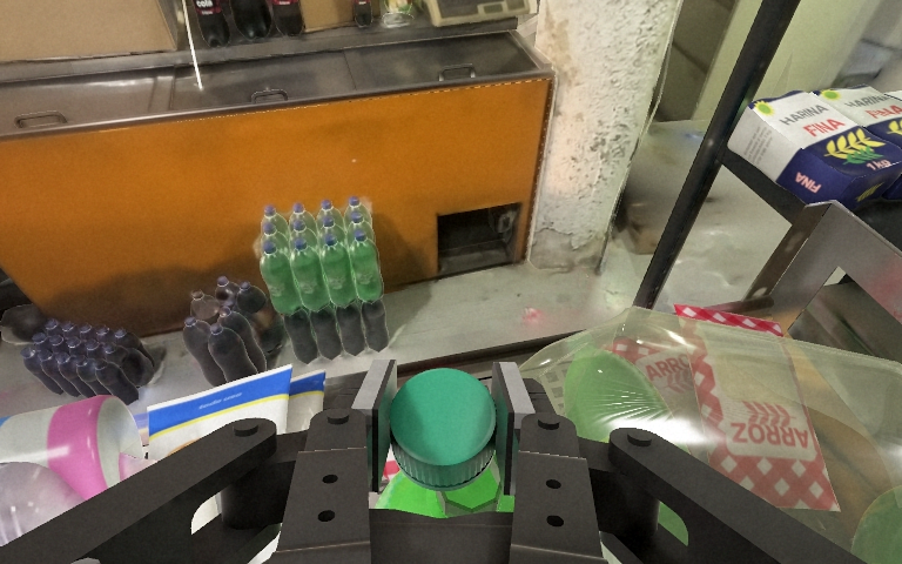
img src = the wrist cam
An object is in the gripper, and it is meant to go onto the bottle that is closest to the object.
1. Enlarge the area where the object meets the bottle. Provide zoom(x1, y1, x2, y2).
zoom(310, 344, 530, 564)
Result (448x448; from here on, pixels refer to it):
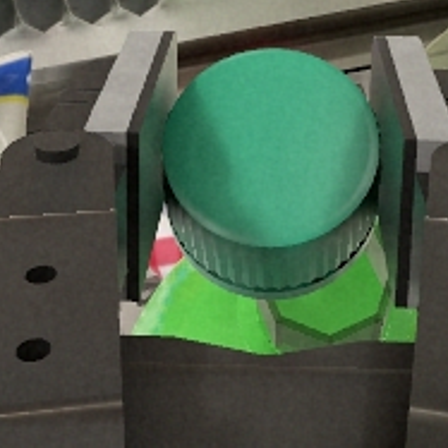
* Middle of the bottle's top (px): x=327, y=266
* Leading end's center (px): x=272, y=192
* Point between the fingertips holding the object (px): x=273, y=110
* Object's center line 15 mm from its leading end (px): x=271, y=143
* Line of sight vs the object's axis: 25 degrees
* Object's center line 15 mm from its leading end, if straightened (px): x=272, y=140
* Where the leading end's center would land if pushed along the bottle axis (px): x=274, y=292
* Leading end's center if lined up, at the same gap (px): x=334, y=163
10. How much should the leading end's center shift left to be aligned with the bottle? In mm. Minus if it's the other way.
-9
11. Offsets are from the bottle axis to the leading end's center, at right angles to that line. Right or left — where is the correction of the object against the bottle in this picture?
Right
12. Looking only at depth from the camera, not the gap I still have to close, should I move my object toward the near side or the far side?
Toward the far side.
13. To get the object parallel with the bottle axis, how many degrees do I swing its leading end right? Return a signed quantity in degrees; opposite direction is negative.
0
